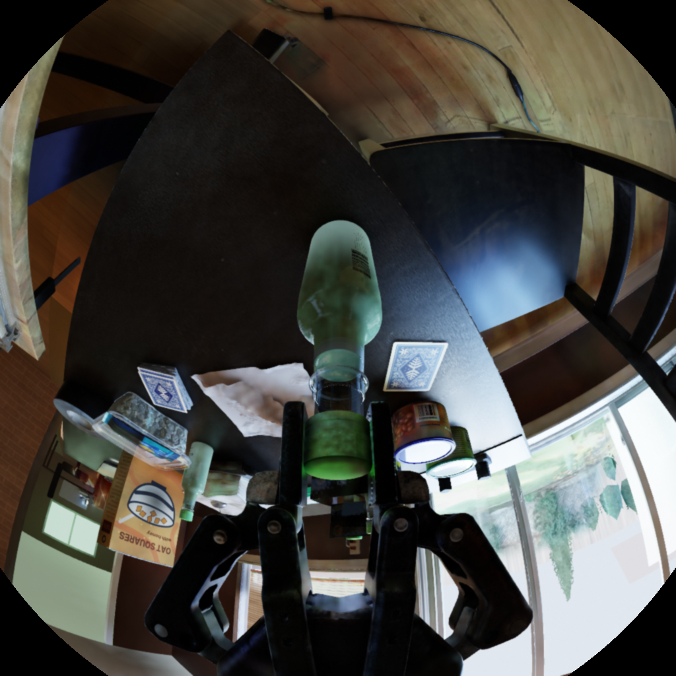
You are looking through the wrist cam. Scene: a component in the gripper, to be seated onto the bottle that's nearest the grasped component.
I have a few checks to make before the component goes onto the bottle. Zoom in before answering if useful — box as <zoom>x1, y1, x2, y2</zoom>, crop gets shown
<zoom>300, 390, 410, 500</zoom>
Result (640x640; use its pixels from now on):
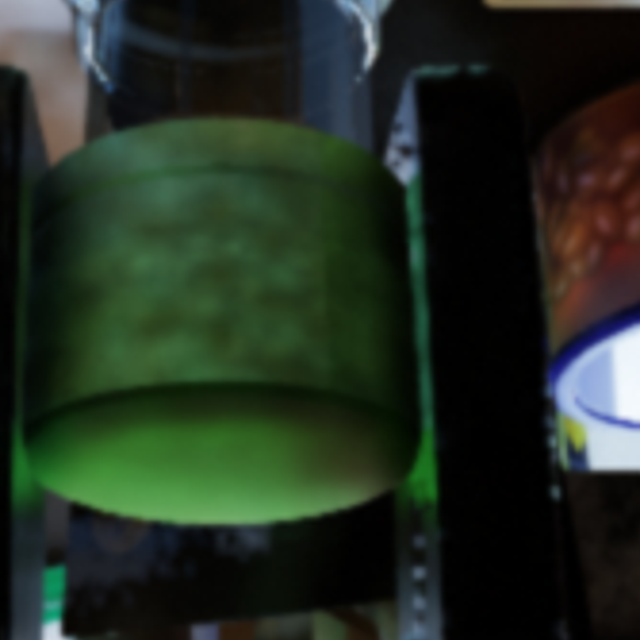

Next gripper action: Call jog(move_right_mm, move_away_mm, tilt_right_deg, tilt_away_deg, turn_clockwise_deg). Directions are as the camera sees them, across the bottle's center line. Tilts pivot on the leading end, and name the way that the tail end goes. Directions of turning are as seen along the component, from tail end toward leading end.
jog(0.2, 0.0, -1, 0, 0)

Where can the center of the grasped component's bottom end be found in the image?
[219, 217]

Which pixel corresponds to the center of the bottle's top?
[223, 188]

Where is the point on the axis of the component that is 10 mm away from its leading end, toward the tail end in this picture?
[220, 353]

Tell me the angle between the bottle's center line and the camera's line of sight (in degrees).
60°

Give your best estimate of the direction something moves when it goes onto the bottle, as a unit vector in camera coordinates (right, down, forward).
[0.01, -0.68, 0.73]

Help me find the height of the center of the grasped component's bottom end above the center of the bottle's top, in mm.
2 mm

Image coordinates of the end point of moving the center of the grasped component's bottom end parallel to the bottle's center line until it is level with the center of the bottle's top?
[220, 188]
